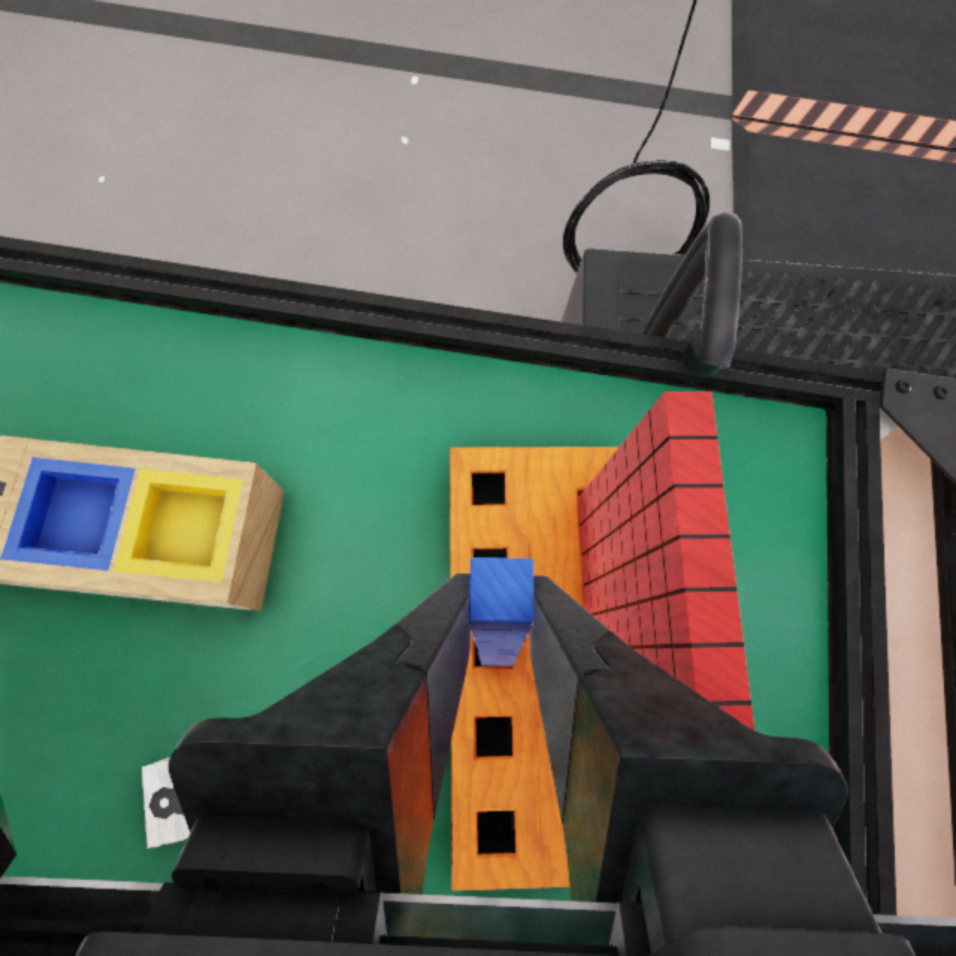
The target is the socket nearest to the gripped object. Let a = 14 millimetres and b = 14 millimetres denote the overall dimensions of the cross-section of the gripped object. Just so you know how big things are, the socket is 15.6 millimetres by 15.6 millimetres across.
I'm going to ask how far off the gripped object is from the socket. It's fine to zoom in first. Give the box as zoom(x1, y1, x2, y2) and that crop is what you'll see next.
zoom(420, 590, 570, 740)
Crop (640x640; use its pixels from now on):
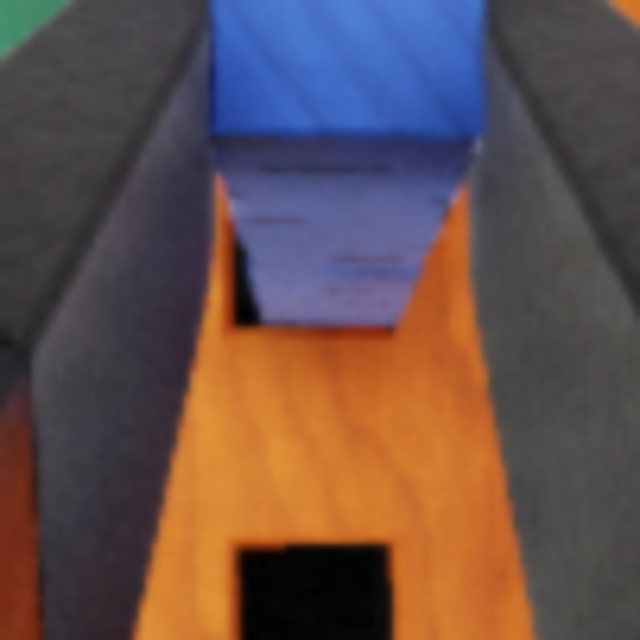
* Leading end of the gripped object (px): (330, 251)
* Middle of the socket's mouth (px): (308, 248)
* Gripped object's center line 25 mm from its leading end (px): (332, 226)
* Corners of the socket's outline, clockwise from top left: (227, 166), (385, 164), (390, 331), (229, 334)
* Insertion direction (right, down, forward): [-0.04, 0.27, 0.96]
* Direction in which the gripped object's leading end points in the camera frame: [0.02, 0.35, 0.94]
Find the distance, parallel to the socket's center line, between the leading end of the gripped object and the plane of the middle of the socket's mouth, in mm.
Can't tell exactly from nearly end-on: about 0 to 25 mm. A look from the side would settle it.
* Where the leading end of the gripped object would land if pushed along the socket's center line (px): (328, 251)
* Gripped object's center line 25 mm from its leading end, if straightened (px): (349, 249)
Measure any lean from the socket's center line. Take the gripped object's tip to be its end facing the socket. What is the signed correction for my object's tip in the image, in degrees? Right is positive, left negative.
-4°
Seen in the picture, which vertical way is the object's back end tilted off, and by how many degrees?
Up, 5°
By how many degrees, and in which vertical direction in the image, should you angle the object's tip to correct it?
5° up
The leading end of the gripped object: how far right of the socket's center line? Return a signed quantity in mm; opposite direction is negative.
2.1
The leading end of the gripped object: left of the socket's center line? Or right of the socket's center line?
Right
